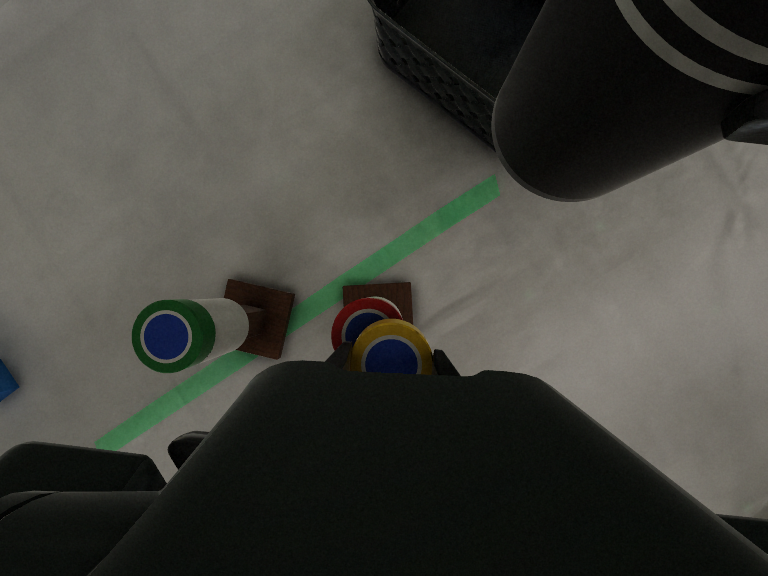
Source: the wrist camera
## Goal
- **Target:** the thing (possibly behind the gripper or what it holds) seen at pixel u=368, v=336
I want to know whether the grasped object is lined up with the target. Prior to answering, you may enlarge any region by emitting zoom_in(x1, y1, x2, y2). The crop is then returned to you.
zoom_in(280, 190, 520, 430)
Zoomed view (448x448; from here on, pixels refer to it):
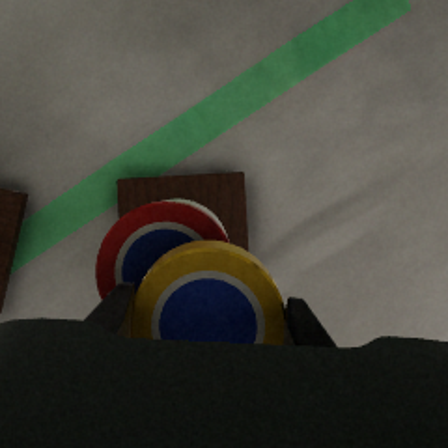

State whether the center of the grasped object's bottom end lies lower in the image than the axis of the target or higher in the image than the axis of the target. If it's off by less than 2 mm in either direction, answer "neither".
Lower

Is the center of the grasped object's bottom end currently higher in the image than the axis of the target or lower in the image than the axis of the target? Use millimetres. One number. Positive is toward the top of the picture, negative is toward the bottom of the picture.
-10.2
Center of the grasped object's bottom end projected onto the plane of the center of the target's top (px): (208, 308)
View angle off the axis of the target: 10°
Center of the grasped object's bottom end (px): (208, 311)
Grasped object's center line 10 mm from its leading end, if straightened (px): (208, 320)

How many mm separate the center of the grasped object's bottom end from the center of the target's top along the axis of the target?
Unclear from nearly end-on: probably 0 to 15 mm. A look from the side would settle it.

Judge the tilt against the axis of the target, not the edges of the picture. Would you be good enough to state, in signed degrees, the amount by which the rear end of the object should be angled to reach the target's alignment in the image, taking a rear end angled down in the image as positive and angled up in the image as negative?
-4°
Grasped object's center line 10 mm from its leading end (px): (208, 322)
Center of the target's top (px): (165, 272)
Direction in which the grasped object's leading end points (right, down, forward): [0.03, -0.07, 1.00]
